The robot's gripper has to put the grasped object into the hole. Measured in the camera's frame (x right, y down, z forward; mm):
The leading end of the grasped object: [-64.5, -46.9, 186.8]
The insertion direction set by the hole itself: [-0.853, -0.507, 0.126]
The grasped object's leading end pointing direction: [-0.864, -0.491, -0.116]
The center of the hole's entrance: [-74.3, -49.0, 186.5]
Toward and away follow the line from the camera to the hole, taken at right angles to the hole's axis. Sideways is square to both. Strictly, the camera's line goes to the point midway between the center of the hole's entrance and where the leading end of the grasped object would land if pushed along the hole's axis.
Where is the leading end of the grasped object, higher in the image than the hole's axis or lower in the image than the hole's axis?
higher

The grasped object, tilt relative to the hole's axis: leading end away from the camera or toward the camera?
toward

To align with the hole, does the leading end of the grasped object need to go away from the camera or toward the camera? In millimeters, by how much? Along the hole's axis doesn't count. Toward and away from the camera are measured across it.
1.6 mm toward
